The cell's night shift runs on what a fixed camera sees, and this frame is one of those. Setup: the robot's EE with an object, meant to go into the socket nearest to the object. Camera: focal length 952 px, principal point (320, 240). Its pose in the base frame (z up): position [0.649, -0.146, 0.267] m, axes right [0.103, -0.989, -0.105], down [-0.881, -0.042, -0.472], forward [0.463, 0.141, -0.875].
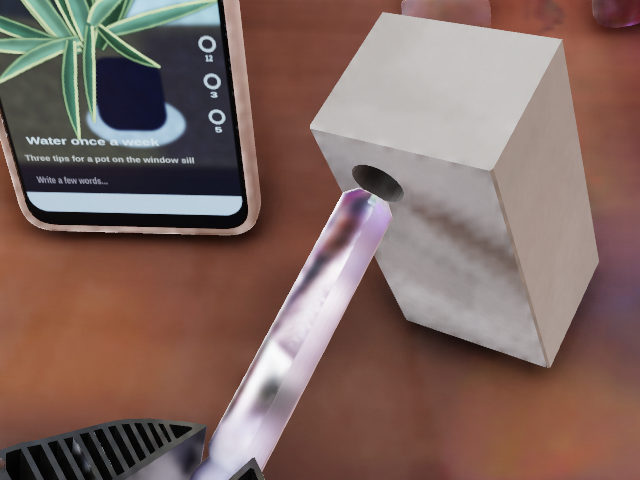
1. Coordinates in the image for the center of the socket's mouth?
(377, 183)

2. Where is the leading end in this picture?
(372, 195)

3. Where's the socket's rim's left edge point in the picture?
(352, 168)

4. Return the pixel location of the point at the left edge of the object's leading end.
(351, 184)

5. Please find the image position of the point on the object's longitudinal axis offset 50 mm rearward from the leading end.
(272, 387)

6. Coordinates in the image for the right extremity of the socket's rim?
(403, 198)

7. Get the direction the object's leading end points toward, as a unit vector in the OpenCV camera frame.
[0.47, -0.88, 0.03]

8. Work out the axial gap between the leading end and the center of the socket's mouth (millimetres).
4.3 mm

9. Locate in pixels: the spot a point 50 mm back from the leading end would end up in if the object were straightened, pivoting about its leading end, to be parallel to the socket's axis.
(265, 378)

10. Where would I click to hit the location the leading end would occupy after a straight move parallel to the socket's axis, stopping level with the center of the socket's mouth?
(381, 181)

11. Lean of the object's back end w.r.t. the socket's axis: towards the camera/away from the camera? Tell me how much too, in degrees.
Away, 20°

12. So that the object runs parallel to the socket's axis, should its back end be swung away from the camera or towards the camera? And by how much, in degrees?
Towards, 20°

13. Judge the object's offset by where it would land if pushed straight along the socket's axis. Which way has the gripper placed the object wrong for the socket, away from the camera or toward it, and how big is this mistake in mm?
Toward the camera, 1.7 mm.

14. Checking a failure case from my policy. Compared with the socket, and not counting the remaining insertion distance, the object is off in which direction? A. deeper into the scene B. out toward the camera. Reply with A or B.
B

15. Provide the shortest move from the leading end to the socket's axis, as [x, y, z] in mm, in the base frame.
[0.4, 0.9, -1.5]

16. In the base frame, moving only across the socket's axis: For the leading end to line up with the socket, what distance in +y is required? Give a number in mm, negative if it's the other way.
0.9

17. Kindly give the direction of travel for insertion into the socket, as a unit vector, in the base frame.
[0.92, -0.39, 0.00]
